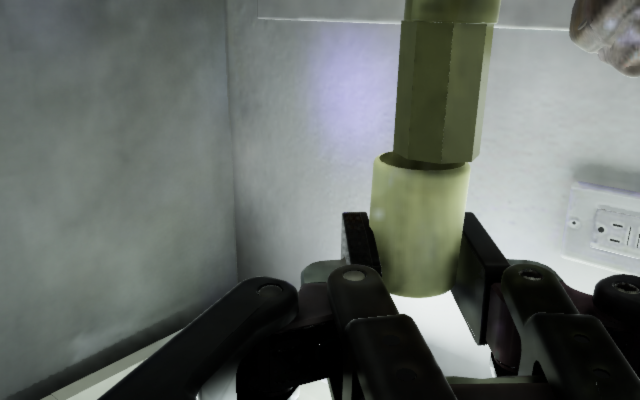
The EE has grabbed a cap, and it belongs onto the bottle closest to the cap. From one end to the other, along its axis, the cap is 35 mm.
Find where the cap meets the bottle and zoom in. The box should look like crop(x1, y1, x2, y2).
crop(300, 80, 530, 310)
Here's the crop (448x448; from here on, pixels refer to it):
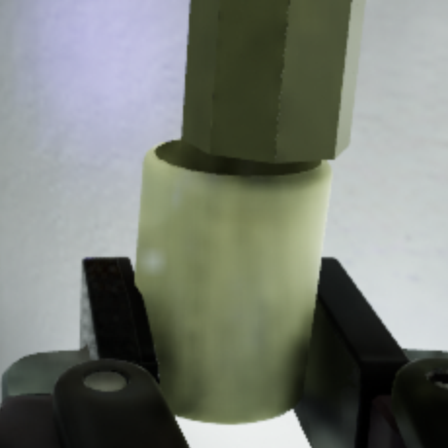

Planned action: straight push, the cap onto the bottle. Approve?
No. Move the cap 3 mm to the right and 7 mm toward the viewer. Then guide it straight on.
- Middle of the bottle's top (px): (264, 142)
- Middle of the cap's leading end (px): (237, 154)
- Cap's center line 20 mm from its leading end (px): (227, 294)
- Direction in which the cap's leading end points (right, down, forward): [0.02, -0.95, -0.31]
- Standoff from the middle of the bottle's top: 4 mm
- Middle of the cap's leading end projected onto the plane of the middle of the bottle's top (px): (239, 128)
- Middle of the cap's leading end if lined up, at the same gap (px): (261, 169)
